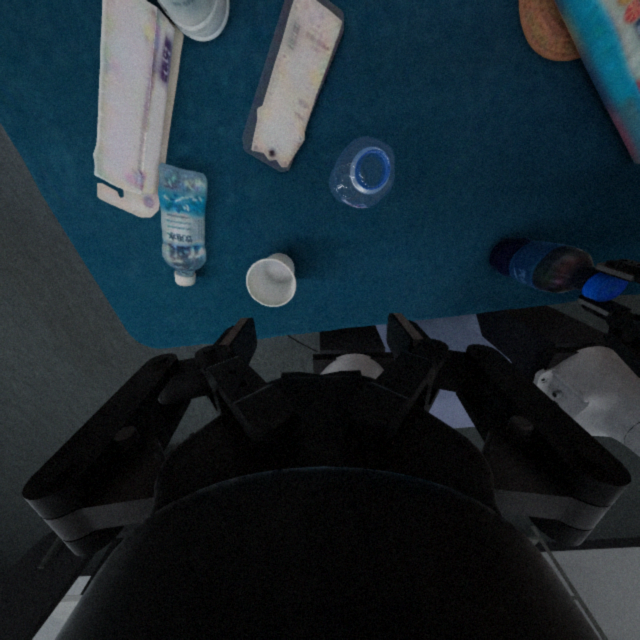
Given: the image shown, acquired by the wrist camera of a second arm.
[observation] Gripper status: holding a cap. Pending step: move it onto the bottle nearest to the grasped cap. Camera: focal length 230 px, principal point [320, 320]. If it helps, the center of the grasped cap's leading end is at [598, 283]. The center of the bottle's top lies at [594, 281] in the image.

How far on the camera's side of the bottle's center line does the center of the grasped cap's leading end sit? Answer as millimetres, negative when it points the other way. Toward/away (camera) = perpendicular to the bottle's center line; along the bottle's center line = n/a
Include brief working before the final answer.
Leading end at [598, 283], bottle at [594, 281]
Gap along the axis ≈ 3.3 mm
Pushed straight on, it lands at [595, 282]
Its miss has a component of 2.1 px farther from the camera
Scale that way ≈ 0.73 px/mm
Offset = 2.1 / 0.73 = 2.9 mm
Answer: -2.9
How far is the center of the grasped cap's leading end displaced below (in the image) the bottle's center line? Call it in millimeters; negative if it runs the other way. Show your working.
Leading end at [598, 283], bottle at [594, 281]
Gap along the axis ≈ 3.3 mm
Pushed straight on, it lands at [595, 282]
Its miss has a component of 1.3 px down in the image
Scale that way ≈ 1.06 px/mm
Offset = 1.3 / 1.06 = 1.2 mm
Answer: 1.2
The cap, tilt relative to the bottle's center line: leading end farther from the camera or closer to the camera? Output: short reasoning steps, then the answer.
If it were straight, the cap would be seen about 53° from end-on
It's seen about 56° from end-on
Its rear end leans 56 - 53 = 3° farther from the camera, so its leading end points closer to the camera
Answer: closer
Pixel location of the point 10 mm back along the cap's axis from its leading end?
[608, 287]
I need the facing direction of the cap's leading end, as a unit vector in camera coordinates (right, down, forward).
[-0.03, -0.54, 0.84]
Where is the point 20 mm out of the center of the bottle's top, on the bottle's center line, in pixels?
[613, 287]
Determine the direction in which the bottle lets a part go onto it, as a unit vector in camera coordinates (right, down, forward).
[-0.01, -0.47, 0.88]
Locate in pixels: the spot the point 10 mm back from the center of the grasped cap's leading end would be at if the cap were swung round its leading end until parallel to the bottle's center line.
[608, 286]
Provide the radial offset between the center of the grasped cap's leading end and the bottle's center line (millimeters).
3.1
